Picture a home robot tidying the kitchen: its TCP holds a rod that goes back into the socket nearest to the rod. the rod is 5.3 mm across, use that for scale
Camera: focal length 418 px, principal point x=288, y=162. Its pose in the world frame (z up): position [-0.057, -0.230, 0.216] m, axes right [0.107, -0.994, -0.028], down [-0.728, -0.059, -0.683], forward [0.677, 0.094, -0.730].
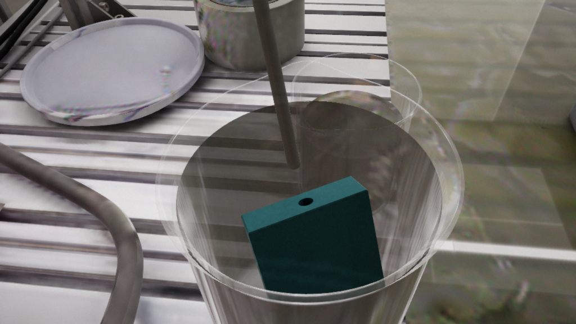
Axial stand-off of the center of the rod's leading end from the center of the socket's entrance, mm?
12.2 mm
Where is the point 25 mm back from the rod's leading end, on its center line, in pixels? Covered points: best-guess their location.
x=282, y=109
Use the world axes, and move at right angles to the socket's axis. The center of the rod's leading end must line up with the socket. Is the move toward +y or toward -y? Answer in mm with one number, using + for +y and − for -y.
-2.1
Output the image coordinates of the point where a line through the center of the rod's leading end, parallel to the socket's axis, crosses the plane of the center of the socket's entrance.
x=301, y=195
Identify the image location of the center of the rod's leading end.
x=294, y=169
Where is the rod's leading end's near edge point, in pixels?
x=295, y=171
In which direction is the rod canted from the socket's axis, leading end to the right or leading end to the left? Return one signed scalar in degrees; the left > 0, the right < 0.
2.4
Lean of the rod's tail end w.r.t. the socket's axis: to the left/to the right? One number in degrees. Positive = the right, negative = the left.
2.4
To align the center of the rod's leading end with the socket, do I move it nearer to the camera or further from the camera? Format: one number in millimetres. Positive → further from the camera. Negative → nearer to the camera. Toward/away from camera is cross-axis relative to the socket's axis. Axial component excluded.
-6.4
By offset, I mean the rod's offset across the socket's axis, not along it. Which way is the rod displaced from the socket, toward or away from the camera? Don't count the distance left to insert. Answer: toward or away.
away
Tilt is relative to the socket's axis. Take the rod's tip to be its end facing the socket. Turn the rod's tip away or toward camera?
away
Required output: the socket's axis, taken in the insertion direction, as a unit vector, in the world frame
[-0.36, -0.25, -0.90]
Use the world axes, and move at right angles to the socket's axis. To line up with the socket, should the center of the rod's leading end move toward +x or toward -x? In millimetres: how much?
-x, 5.4 mm
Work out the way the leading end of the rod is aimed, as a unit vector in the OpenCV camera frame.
[0.19, 0.92, 0.35]
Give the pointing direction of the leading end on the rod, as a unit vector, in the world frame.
[-0.41, -0.21, -0.89]
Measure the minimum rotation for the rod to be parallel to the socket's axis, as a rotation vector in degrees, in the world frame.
[-2, -3, 1]
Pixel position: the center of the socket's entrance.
x=305, y=201
